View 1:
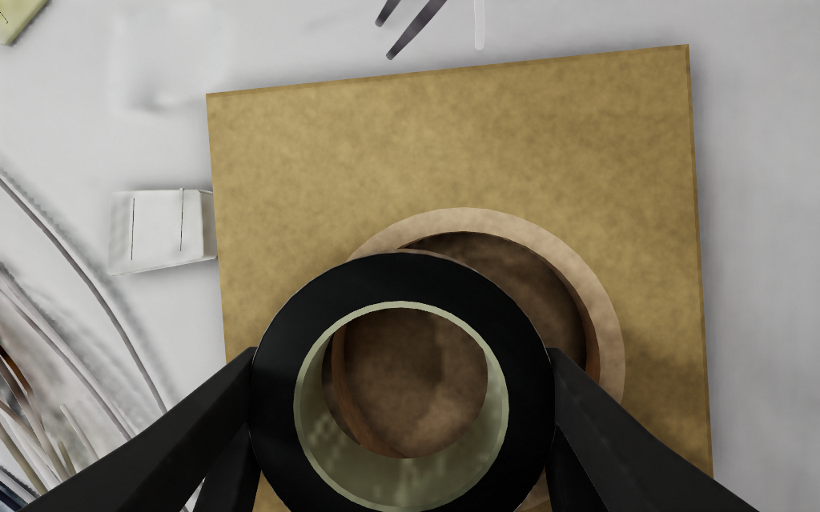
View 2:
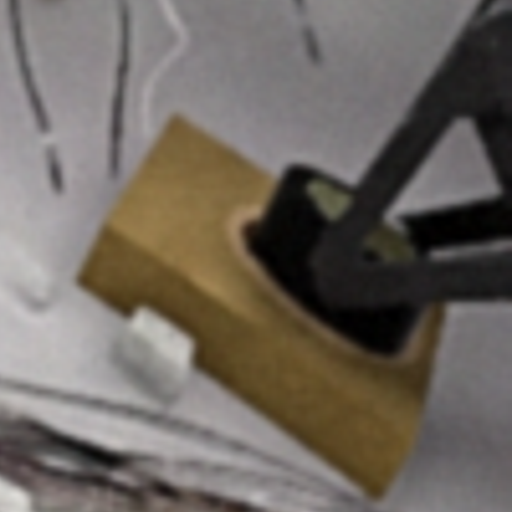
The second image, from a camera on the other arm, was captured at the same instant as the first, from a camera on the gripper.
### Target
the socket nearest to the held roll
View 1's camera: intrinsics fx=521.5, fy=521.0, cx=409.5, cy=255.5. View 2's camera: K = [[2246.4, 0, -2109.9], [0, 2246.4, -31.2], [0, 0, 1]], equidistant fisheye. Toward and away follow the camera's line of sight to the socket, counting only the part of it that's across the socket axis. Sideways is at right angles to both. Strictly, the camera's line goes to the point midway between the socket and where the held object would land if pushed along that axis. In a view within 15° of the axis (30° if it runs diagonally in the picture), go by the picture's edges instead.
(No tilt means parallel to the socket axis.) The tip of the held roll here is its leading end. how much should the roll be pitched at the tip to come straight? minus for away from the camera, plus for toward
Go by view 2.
-5°

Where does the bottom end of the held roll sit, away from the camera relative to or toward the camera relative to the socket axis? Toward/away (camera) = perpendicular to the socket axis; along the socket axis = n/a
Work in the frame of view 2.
Toward
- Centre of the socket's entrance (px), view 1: (462, 364)
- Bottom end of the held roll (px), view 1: (404, 376)
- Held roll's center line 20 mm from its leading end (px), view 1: (400, 406)
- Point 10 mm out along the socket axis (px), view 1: (462, 376)
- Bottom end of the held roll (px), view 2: (327, 293)
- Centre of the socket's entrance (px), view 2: (325, 282)
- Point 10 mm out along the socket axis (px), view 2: (341, 250)
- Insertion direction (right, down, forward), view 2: [0.00, 0.87, 0.49]
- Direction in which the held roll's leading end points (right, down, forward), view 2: [-0.08, 0.87, 0.48]
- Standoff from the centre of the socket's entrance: 2.3 mm
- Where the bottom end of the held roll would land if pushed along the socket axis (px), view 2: (323, 301)
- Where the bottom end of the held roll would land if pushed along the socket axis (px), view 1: (405, 374)
